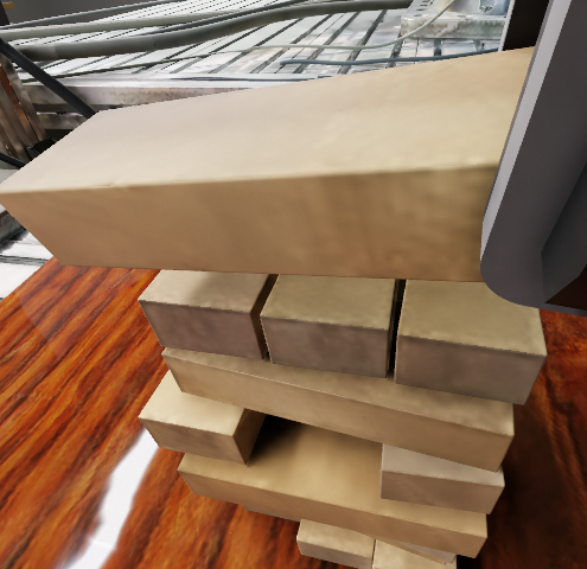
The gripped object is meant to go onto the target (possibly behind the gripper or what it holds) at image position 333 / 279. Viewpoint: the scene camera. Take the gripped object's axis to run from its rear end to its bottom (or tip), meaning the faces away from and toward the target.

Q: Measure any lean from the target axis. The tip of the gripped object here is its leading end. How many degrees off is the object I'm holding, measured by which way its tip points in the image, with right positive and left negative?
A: 11.1°

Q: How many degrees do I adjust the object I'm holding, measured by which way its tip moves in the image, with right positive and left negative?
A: -11.1°

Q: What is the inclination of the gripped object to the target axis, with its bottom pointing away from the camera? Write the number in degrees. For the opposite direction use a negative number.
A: 4.1

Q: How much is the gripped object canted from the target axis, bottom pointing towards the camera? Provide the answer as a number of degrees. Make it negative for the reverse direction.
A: -4.1

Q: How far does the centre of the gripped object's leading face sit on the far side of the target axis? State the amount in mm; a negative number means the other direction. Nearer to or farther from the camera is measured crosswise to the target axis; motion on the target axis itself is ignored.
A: -9.2
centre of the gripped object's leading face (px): [287, 216]
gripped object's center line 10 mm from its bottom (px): [263, 158]
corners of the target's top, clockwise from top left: [298, 237], [406, 251], [381, 335], [250, 310]
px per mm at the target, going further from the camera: 3.1

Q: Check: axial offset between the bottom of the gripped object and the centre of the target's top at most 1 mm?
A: no
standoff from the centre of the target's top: 21.1 mm
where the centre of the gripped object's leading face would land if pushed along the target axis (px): [302, 314]
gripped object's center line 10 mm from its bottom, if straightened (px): [277, 153]
